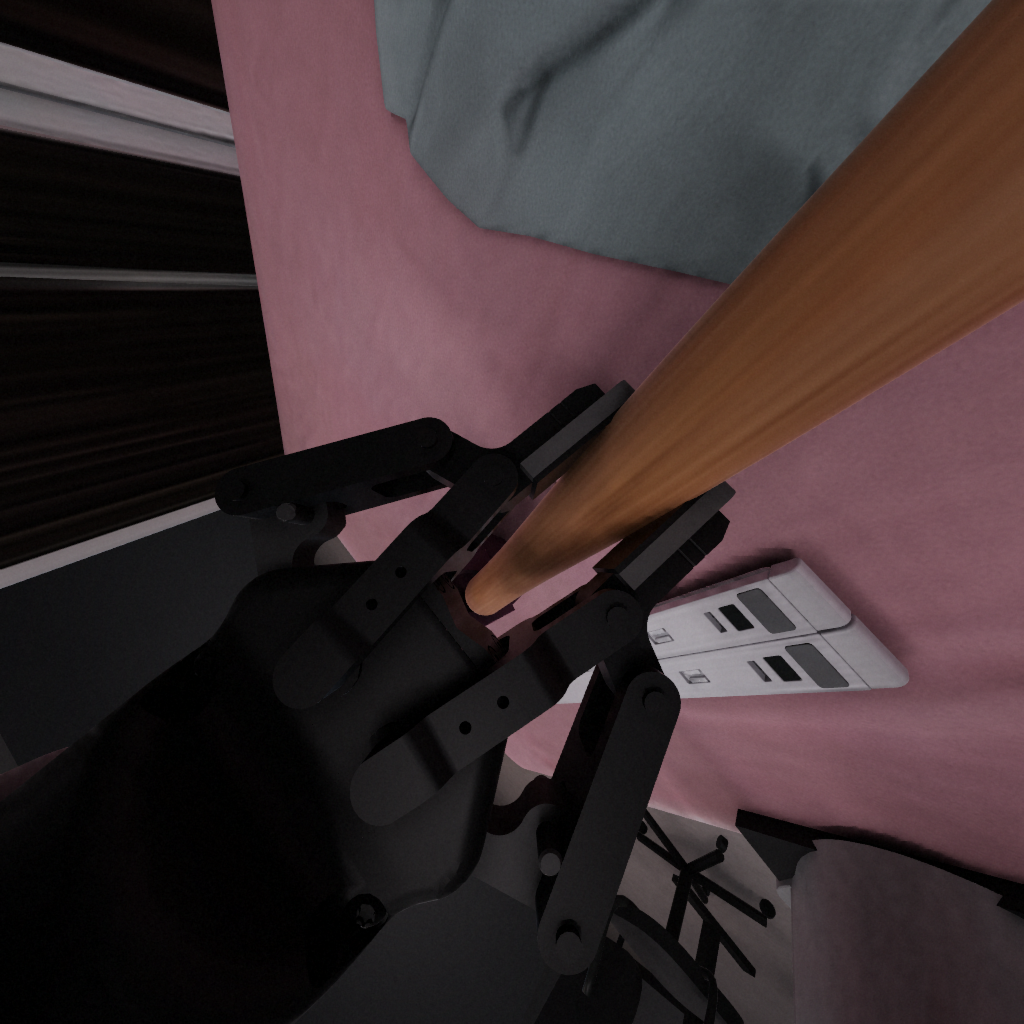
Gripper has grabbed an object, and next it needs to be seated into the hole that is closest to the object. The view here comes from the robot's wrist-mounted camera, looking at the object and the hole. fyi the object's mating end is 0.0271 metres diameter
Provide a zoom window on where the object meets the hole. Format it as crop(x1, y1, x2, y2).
crop(430, 520, 570, 660)
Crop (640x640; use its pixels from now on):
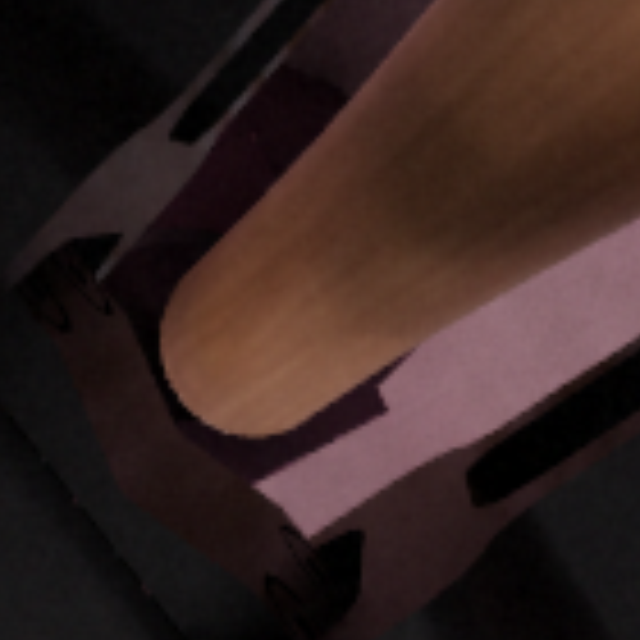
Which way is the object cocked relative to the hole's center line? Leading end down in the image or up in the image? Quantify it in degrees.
5 degrees down
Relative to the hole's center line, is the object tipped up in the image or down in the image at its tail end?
up
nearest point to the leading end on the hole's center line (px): (188, 316)
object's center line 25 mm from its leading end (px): (302, 299)
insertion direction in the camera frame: [-0.27, 0.38, 0.88]
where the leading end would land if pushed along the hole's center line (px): (242, 347)
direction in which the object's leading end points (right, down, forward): [-0.36, 0.45, 0.82]
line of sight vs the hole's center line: 13 degrees
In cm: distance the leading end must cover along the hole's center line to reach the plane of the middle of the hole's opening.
Hard to tell from nearly end-on: roughly 0.00 to 2.00 cm. A side view would help.
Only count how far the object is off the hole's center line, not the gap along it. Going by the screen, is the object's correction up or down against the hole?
The correction is up on the screen.
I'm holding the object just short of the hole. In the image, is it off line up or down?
down
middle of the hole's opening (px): (183, 321)
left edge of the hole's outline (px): (86, 316)
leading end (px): (248, 343)
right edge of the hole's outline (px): (277, 325)
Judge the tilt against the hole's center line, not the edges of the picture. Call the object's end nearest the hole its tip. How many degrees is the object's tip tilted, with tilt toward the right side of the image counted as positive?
-5°
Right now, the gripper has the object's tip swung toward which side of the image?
Left
